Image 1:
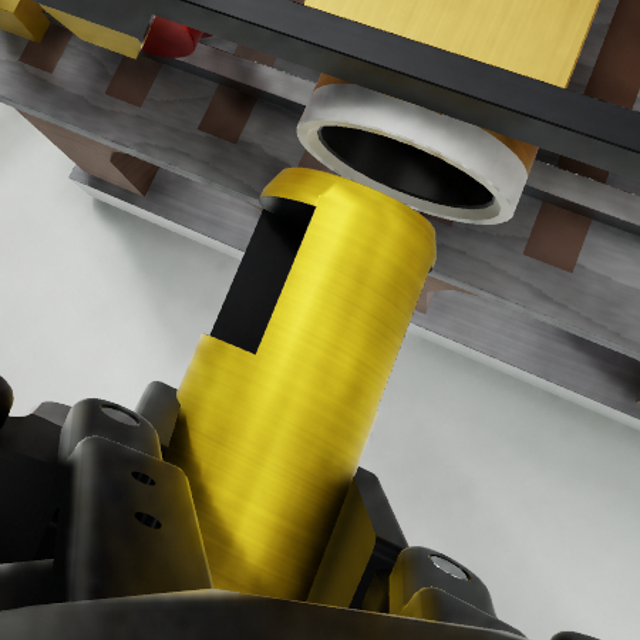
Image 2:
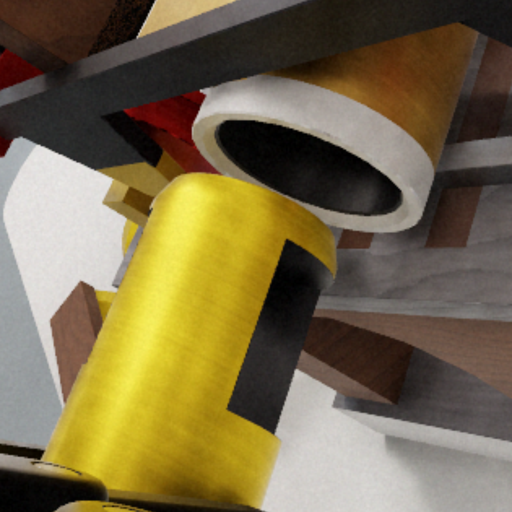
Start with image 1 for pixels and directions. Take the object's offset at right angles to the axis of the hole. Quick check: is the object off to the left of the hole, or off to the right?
It's off to the left.

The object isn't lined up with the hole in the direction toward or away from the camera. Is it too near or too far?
Too near

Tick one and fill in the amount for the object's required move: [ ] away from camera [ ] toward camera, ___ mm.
Away from camera, 3.0 mm

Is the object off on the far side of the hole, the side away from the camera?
No
